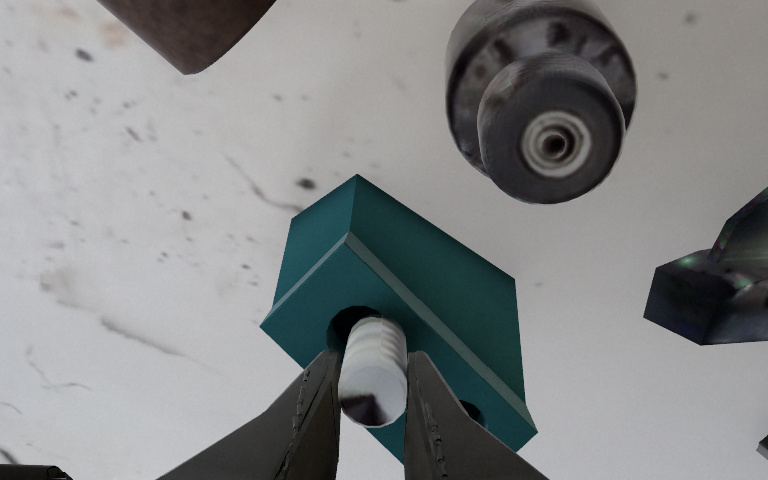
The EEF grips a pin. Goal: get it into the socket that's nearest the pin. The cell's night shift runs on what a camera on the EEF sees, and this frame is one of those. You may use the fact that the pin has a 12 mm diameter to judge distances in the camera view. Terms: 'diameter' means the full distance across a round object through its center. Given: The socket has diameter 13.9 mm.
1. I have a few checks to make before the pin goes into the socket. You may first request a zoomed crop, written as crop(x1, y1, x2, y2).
crop(250, 280, 450, 480)
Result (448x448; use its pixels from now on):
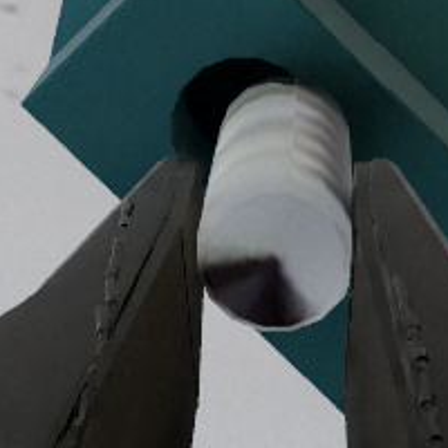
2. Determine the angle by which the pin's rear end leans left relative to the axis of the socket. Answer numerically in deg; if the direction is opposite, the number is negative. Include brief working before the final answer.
Leading end at (284, 135)
30 mm back along its center line: (277, 230)
If it were straight, that would be at (274, 236)
The difference has a component of 2.0 px right
At about 12.78 px/mm, that's 2.0 / 12.78 = 0.2 mm
Its rear end leans asin(0.2 / 30) = 0° that way
=> 0
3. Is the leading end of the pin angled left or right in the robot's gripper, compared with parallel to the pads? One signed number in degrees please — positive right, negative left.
-1
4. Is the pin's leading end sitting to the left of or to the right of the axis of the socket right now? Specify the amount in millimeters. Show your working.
Leading end at (284, 135), socket at (244, 128)
Gap along the axis ≈ 1.1 mm
Pushed straight in, it lands at (285, 132)
Its miss has a component of 40.6 px right
Scale that way ≈ 10.55 px/mm
Offset = 40.6 / 10.55 = 3.8 mm
=> 3.8 mm right
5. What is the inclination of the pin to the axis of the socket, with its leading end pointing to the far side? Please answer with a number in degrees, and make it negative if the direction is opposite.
+1
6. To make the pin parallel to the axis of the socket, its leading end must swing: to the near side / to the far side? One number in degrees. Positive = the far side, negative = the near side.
-1
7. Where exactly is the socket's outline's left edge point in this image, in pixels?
(170, 118)
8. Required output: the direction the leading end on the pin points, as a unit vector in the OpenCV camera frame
[0.01, -0.12, 0.99]
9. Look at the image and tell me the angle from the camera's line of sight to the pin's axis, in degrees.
14
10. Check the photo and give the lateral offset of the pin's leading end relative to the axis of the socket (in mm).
3.9
